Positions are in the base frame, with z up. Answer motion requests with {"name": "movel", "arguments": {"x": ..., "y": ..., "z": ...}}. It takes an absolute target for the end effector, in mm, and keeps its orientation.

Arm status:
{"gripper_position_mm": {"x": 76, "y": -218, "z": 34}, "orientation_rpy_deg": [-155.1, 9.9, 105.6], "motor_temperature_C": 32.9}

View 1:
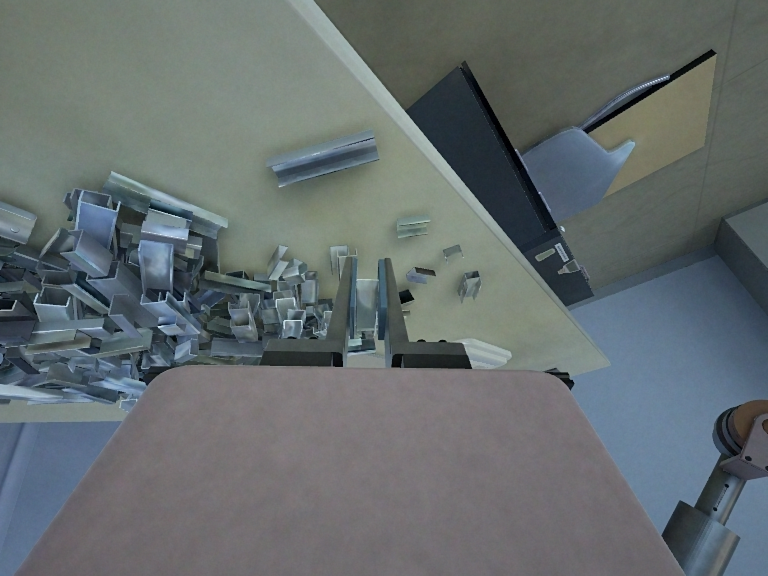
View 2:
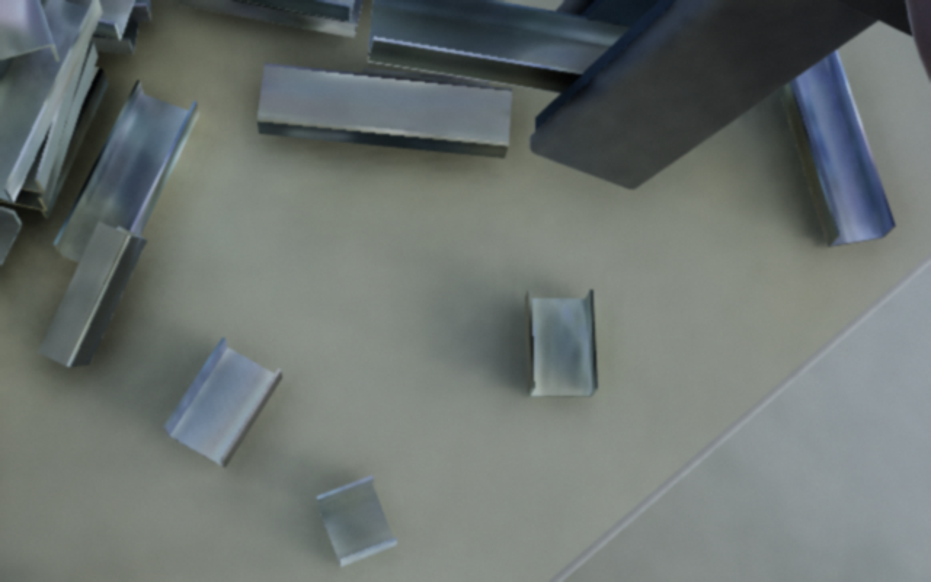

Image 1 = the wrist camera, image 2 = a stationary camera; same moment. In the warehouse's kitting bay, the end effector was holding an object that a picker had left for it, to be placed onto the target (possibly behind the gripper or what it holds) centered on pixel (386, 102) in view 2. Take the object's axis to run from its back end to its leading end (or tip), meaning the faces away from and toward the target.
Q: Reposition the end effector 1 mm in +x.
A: {"name": "movel", "arguments": {"x": 77, "y": -218, "z": 34}}
